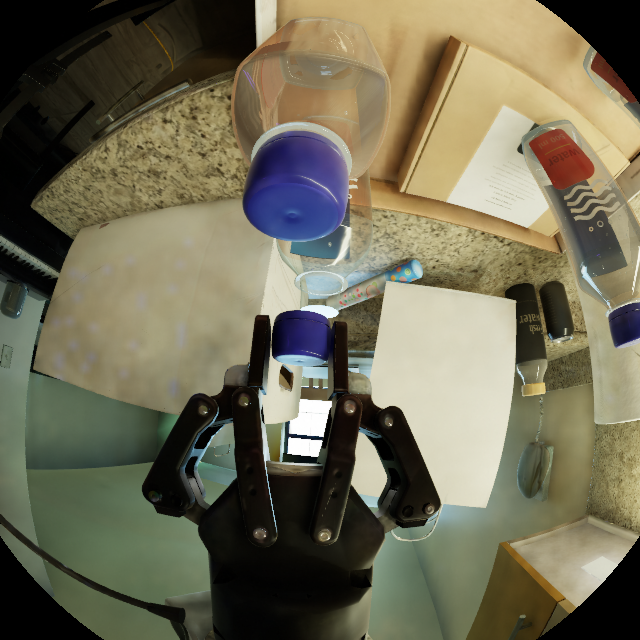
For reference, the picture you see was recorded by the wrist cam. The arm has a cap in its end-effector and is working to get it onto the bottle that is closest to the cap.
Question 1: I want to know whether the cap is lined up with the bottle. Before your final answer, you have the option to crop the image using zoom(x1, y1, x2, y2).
zoom(250, 270, 390, 410)
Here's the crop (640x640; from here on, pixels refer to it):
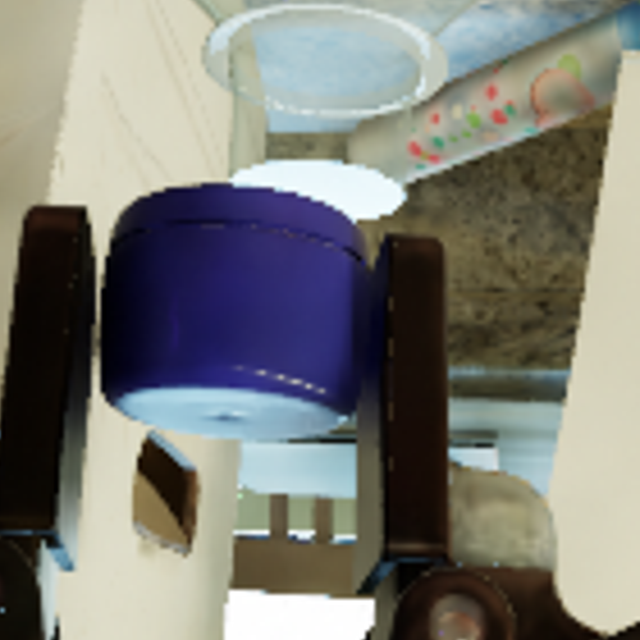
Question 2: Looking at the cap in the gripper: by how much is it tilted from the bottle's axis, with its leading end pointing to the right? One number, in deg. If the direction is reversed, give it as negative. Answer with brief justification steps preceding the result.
Leading end at (240, 232)
20 mm back along its center line: (228, 397)
If it were straight, that would be at (227, 399)
The difference has a component of 0.9 px to the right
At about 8.82 px/mm, that's 0.9 / 8.82 = 0.1 mm
Its tail end leans asin(0.1 / 20) = 0° that way
Final answer: 0
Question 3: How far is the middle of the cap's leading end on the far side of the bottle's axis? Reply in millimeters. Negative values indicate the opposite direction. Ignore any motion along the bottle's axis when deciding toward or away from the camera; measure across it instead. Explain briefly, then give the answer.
Leading end at (240, 232), bottle at (316, 194)
Gap along the axis ≈ 9.7 mm
Pushed straight on, it lands at (247, 156)
Its miss has a component of 32.3 px nearer to the camera
Scale that way ≈ 2.8 px/mm
Offset = 32.3 / 2.8 = 11.5 mm
Final answer: -11.5
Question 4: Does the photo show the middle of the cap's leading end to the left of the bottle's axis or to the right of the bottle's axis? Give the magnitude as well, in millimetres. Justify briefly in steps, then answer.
Leading end at (240, 232), bottle at (316, 194)
Gap along the axis ≈ 9.7 mm
Pushed straight on, it lands at (247, 156)
Its miss has a component of 71.4 px to the left
Scale that way ≈ 7.99 px/mm
Offset = 71.4 / 7.99 = 8.9 mm
Final answer: Left, 8.9 mm
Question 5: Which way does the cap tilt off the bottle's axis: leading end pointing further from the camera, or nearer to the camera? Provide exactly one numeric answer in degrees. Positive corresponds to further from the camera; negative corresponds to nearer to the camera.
4
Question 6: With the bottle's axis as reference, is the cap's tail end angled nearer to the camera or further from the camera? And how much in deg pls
Nearer, 4°
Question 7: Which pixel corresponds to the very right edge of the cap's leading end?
(368, 241)
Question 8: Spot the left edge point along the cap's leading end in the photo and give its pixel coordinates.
(114, 224)
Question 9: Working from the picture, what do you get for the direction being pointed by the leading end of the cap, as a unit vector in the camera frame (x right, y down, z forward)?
[0.05, -0.93, 0.37]
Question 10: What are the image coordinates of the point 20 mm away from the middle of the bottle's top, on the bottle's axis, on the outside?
(306, 344)
